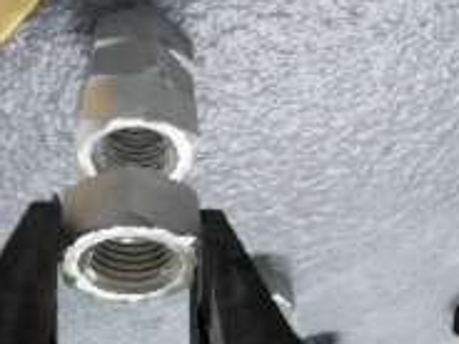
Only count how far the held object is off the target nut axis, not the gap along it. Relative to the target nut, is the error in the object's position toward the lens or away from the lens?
Away from the lens

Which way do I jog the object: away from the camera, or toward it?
toward

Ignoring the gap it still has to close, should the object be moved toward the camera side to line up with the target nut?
Yes
